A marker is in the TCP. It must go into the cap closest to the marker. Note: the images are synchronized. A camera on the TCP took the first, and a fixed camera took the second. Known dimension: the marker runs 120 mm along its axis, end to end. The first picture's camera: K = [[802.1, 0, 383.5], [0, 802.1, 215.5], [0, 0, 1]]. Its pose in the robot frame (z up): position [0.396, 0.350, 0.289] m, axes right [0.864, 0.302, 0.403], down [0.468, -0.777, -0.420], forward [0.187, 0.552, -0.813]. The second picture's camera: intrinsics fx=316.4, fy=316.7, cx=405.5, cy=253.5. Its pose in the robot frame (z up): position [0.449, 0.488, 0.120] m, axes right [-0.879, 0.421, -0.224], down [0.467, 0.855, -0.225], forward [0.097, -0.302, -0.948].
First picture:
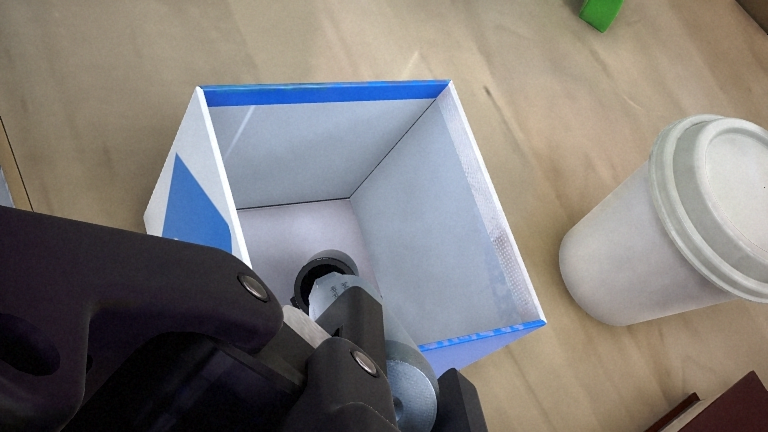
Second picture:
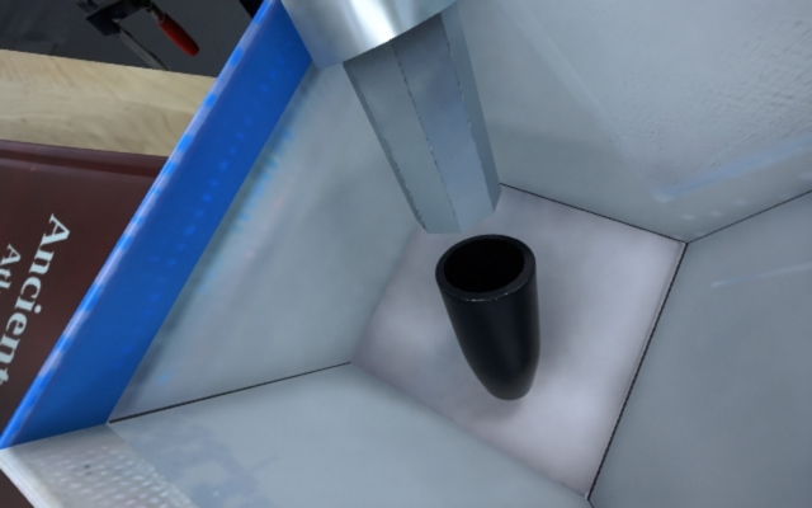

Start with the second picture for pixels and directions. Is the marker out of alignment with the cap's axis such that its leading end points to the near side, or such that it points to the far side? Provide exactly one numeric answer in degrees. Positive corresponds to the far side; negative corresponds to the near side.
4

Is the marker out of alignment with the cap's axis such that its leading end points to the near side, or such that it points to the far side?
Far side

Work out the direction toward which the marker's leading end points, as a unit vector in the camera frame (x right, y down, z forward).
[0.38, 0.69, 0.62]

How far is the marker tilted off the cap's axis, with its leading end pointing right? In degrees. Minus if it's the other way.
5

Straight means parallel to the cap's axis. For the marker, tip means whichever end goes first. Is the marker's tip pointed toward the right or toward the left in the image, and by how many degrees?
Toward the right, 5°

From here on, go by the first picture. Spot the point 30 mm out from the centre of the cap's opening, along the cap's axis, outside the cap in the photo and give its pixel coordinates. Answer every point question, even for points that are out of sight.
(320, 305)

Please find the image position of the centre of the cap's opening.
(326, 289)

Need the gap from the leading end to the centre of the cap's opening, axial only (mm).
18 mm

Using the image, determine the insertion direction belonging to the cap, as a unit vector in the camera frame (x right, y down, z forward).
[-0.01, -0.06, 1.00]

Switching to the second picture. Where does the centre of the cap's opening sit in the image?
(482, 263)

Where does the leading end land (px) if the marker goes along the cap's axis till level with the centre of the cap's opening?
(473, 274)

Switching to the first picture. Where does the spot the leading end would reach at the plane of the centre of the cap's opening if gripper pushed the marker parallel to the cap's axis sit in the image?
(337, 288)

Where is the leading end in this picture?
(334, 297)

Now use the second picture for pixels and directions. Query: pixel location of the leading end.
(456, 205)

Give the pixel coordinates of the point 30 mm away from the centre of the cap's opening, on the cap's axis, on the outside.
(454, 132)

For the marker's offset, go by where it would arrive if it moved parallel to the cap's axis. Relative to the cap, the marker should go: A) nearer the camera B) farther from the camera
B

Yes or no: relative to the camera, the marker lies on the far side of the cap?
No

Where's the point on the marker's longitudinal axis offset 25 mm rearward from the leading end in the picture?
(405, 62)
